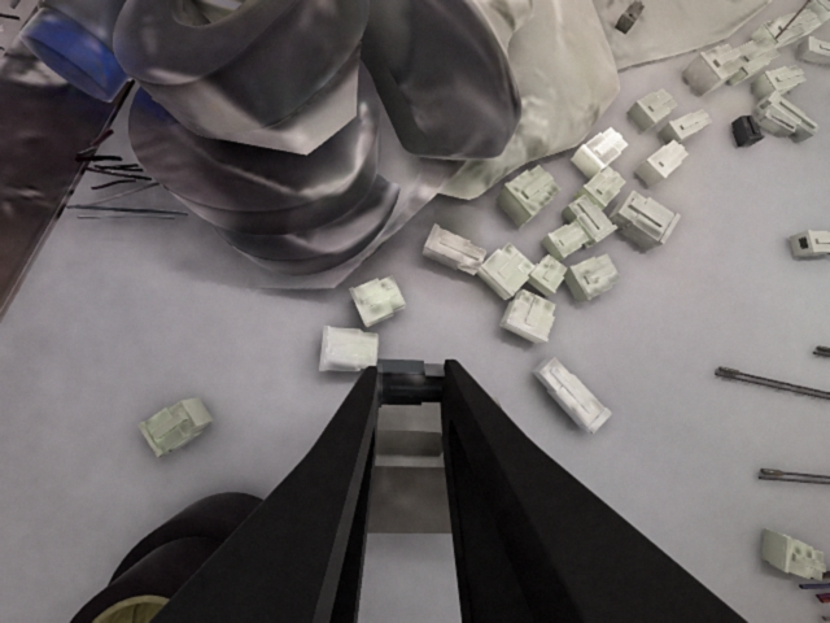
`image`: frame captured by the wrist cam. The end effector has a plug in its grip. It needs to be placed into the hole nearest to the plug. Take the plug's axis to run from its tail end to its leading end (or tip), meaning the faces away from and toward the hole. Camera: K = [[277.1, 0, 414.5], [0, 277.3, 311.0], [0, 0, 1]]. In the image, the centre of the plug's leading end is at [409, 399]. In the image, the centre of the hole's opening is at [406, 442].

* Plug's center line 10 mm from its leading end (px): [411, 372]
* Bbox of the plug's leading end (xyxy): [374, 390, 443, 407]
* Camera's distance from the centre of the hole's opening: 9.4 cm
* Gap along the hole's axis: 15.7 mm
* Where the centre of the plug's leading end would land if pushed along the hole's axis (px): [406, 441]
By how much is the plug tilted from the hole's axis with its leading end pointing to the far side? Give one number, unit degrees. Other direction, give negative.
+7
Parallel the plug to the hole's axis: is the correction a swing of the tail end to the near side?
No
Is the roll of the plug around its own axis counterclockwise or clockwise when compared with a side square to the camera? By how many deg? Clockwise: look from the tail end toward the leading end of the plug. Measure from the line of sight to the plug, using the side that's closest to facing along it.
Counterclockwise, 5°
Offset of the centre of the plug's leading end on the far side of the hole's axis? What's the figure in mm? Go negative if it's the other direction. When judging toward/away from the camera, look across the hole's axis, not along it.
+0.4
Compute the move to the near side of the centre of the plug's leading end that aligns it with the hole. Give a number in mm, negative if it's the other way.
+0.4
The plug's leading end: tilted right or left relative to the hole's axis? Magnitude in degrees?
Left, 1°
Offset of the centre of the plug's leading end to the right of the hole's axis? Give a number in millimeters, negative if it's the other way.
-0.1
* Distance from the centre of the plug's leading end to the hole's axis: 0.4 mm
